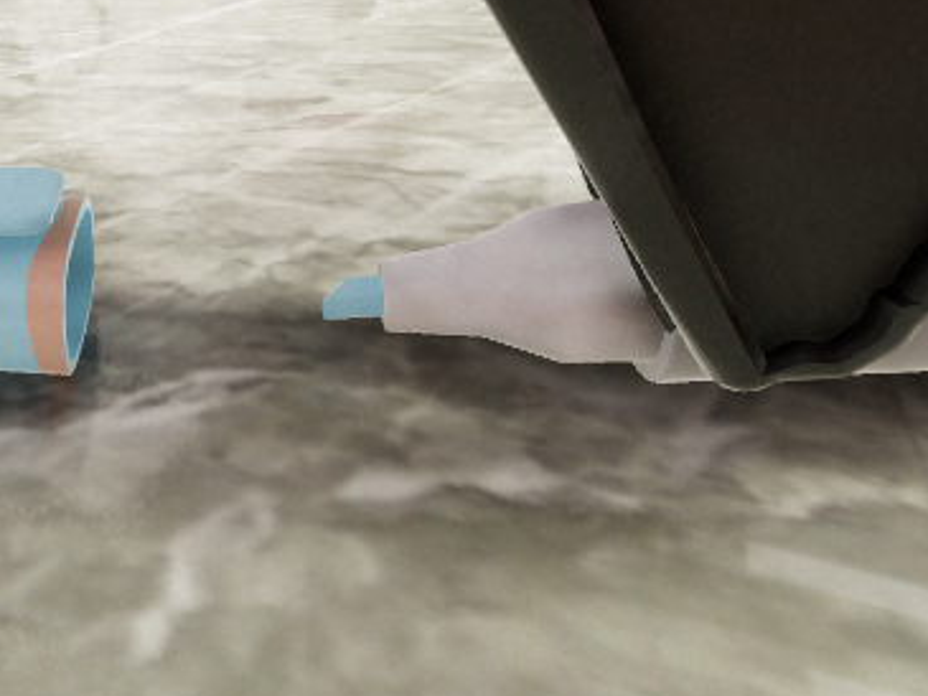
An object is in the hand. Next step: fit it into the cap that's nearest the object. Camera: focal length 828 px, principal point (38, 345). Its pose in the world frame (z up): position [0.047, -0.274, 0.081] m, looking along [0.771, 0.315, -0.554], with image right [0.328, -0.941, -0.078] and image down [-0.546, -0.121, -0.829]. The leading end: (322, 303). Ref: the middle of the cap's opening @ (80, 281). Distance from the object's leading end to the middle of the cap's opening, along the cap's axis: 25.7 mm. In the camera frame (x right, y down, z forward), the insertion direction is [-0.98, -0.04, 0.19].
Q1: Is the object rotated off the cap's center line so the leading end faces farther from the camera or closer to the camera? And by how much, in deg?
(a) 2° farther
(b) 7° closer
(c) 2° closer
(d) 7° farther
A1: d

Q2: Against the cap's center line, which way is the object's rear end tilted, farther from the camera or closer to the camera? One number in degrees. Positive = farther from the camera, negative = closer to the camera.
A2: -7

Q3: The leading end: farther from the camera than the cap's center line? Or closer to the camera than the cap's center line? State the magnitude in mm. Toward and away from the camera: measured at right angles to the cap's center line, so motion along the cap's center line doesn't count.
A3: Farther, 1.6 mm

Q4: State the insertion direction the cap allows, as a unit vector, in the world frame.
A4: [-0.15, 0.99, 0.00]

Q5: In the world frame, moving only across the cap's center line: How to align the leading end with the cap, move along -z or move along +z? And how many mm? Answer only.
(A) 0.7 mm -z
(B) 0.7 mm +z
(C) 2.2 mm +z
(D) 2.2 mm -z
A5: C

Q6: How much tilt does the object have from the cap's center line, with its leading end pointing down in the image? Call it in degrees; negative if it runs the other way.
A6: 7

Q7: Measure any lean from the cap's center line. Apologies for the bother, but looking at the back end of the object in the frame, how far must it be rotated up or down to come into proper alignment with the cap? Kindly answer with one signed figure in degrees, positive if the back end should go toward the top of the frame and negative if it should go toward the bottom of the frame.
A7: -7°

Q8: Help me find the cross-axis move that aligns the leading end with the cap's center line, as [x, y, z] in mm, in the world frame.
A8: [-0.6, -0.1, 2.2]
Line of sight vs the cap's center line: 82°
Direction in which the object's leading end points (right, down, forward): [-0.95, 0.06, 0.32]
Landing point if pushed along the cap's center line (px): (82, 296)
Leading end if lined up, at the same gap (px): (325, 288)
